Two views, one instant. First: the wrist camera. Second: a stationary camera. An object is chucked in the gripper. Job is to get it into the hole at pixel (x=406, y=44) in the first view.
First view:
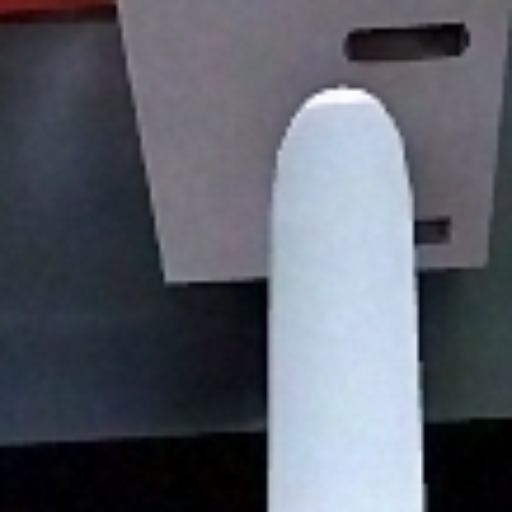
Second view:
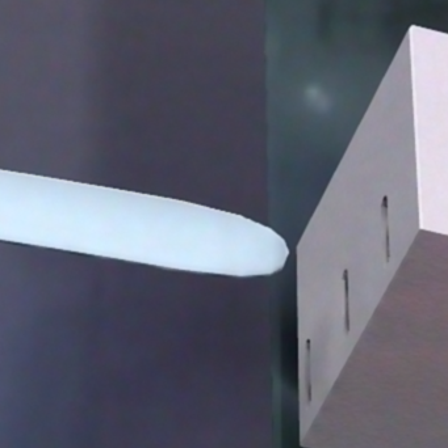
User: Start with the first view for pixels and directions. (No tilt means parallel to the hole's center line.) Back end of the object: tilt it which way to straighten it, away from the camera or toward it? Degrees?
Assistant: Toward the camera, 4°

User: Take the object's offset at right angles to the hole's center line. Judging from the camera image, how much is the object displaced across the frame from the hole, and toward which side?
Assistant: 11 mm toward the left

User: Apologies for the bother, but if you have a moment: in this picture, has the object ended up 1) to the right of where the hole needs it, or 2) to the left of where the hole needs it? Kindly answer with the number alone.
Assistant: 2
